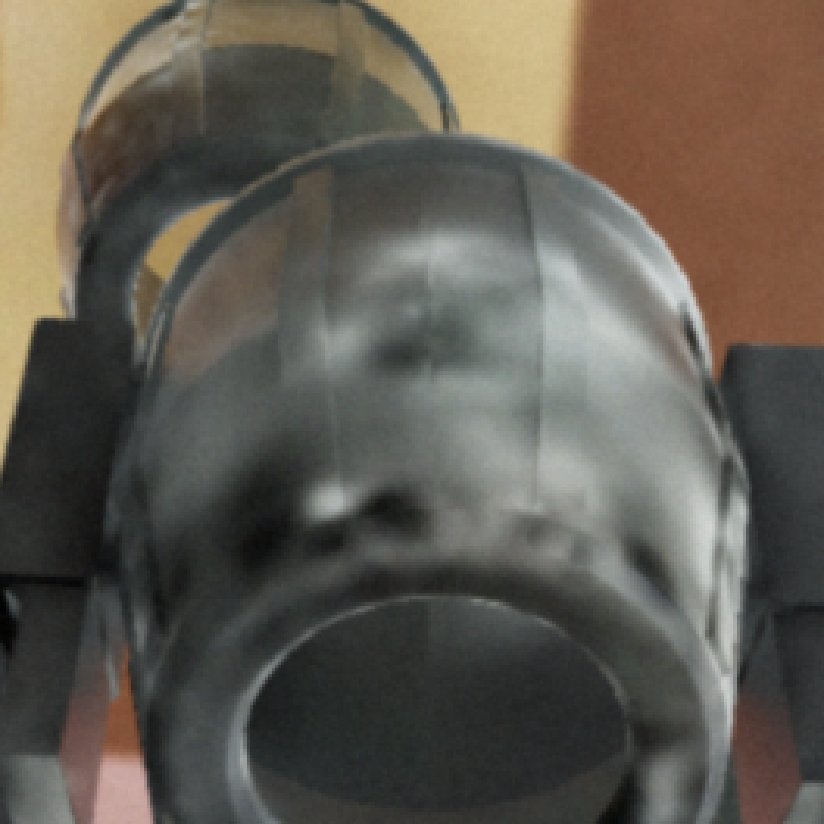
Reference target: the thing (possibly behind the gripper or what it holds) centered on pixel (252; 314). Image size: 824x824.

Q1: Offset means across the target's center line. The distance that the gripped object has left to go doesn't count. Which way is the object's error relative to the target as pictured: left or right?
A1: Right

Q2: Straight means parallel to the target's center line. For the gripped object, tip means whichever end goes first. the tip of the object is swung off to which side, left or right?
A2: right

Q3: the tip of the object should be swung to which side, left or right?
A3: left

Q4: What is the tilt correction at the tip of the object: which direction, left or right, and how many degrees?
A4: Left, 2°

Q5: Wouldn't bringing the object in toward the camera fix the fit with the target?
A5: No

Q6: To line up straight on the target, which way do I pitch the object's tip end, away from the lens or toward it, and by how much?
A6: Away from the lens, 3°
